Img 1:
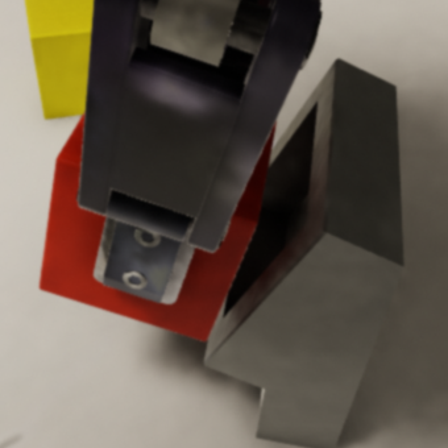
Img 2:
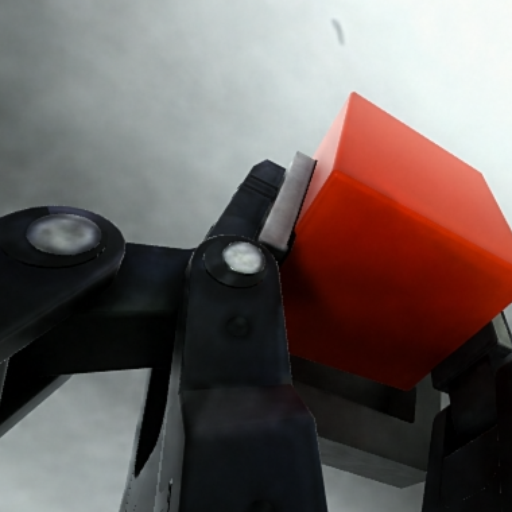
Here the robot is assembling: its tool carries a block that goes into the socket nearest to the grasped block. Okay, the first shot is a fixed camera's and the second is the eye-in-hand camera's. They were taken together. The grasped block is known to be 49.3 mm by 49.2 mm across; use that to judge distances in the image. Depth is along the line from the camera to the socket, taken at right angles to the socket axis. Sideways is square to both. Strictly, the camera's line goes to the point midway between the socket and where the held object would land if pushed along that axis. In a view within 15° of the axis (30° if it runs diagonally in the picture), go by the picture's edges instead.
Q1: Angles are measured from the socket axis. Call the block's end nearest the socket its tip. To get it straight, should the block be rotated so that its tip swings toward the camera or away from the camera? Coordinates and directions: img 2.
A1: Away from the camera
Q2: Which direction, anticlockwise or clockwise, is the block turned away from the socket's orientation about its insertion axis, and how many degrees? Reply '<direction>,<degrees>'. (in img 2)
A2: anticlockwise,4.9
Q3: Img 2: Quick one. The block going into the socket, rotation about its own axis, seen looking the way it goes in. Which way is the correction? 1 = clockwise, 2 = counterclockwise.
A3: 1
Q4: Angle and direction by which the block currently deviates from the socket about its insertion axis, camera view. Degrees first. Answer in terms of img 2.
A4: 4.9° counterclockwise
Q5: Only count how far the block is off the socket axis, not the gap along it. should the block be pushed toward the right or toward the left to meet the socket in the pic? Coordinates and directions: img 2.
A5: toward the right
